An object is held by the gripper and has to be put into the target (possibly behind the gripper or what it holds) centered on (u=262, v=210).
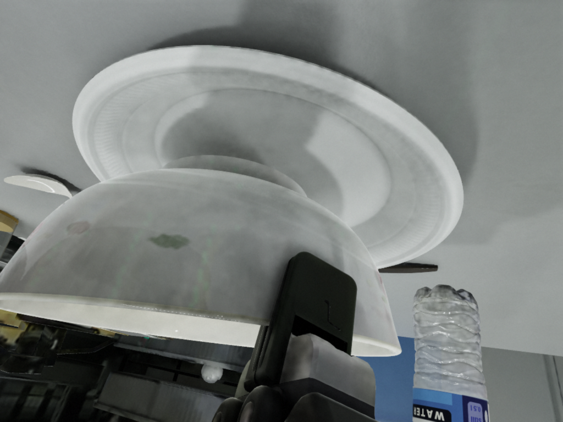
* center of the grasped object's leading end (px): (233, 198)
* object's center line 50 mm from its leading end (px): (217, 283)
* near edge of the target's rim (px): (307, 85)
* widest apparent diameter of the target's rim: 362 px
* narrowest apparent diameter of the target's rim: 179 px
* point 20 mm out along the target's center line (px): (255, 238)
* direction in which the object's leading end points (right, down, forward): [0.10, -0.90, 0.42]
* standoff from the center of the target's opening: 5.5 mm
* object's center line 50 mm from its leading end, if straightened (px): (208, 280)
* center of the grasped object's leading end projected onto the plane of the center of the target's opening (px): (235, 190)
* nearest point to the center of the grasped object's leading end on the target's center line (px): (260, 218)

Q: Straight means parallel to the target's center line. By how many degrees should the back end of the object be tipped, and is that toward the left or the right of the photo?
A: 5°, toward the left.

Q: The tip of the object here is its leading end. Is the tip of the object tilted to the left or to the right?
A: The tip is tilted to the left.

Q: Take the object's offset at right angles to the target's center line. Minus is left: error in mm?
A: -18.7 mm

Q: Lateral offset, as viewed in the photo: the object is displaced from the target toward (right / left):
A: Left

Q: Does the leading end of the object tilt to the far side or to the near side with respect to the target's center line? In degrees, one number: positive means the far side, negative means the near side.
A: -2

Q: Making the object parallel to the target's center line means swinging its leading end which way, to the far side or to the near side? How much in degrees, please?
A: far side, 2°

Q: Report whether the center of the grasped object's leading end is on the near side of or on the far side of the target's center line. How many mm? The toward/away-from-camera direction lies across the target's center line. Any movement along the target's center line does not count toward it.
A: near side, 16.6 mm

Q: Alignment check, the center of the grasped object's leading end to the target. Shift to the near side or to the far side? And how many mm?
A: far side, 16.6 mm
